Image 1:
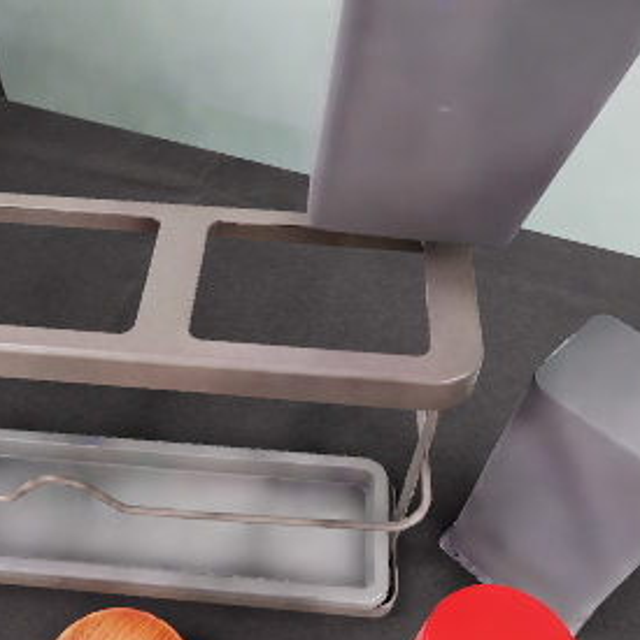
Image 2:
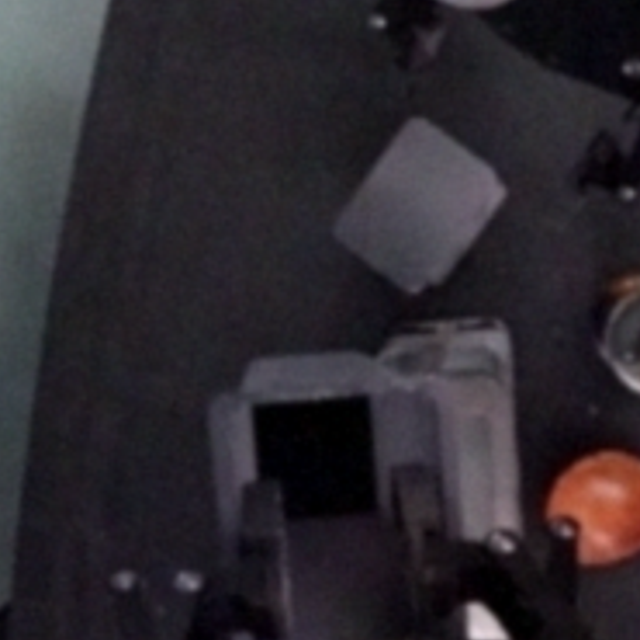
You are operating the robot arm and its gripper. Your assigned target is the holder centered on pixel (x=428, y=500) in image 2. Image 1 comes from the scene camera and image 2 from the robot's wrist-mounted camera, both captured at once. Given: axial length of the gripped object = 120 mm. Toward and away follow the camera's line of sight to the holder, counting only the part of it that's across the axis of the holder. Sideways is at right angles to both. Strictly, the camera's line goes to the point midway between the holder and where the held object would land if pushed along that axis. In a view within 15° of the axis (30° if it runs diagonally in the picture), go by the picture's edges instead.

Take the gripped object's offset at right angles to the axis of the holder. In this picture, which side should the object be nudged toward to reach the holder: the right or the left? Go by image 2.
It should be nudged toward the right.

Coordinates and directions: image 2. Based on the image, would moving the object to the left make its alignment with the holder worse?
Yes

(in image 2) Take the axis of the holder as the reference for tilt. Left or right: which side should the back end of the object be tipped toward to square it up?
Left

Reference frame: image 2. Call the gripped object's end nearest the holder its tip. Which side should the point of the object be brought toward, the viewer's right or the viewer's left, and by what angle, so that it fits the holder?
The viewer's right, 12°

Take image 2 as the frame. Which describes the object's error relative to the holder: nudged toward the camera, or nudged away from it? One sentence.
It's nudged toward the camera.

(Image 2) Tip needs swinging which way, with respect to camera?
Toward the camera.

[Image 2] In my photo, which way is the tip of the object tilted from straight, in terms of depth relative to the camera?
Away from the camera
